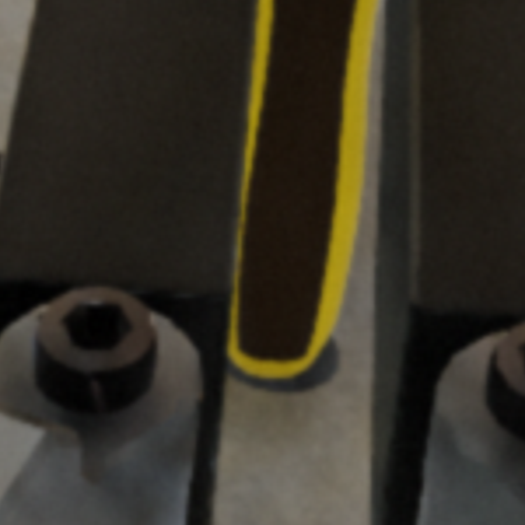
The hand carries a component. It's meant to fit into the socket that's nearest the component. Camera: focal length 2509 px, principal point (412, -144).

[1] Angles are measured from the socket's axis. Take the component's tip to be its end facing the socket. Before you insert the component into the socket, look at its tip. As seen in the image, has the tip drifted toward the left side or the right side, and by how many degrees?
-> The right side, 6.4 degrees
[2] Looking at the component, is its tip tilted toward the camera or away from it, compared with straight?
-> away
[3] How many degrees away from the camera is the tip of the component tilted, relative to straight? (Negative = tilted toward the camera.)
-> 9.0°
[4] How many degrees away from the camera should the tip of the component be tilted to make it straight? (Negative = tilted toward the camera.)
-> -9.0°
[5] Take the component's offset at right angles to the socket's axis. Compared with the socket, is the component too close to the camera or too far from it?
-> Too close
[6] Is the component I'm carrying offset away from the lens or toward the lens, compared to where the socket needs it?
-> It's offset toward the lens.
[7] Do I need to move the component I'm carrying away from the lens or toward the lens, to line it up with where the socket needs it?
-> I need to move it away from the lens.
